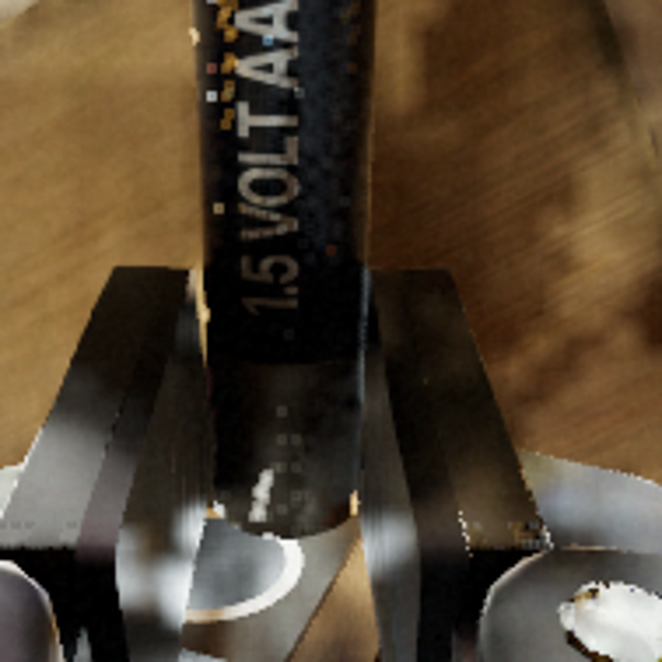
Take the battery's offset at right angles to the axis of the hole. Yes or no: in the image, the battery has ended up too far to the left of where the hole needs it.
No

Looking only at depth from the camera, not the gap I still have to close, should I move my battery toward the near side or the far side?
Toward the near side.
